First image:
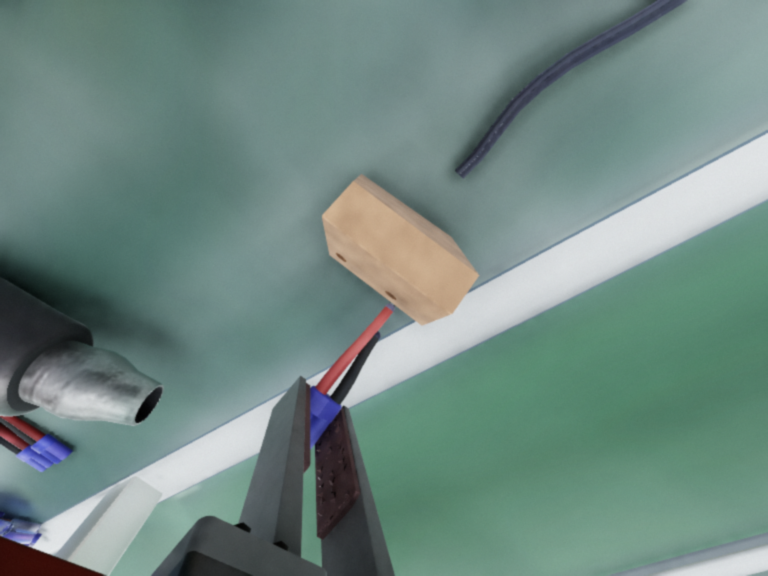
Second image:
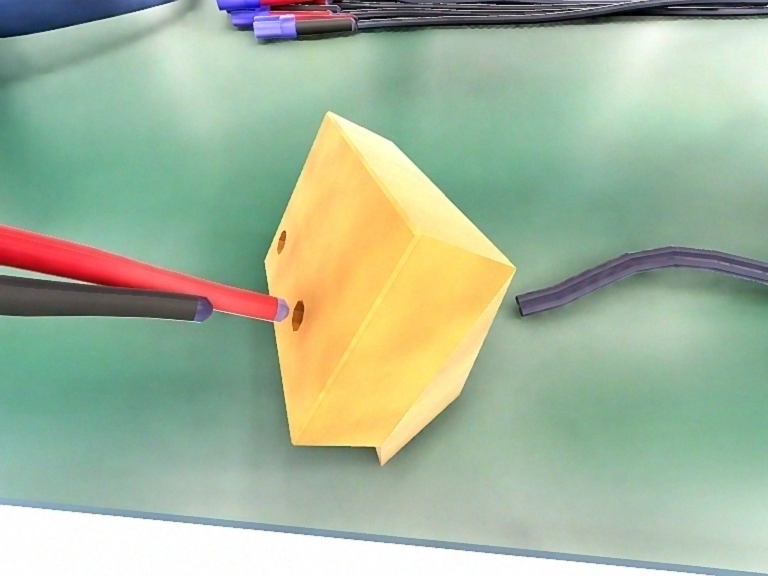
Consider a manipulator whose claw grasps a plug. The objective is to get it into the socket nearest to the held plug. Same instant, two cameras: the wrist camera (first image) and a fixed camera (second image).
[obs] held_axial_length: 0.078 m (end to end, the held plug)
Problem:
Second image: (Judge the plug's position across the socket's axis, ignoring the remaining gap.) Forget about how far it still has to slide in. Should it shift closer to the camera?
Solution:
No
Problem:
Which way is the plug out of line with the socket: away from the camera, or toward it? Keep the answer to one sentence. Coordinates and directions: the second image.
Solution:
It is out of line toward the camera.
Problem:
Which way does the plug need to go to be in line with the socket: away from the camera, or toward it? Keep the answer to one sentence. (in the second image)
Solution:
It needs to go away from the camera.
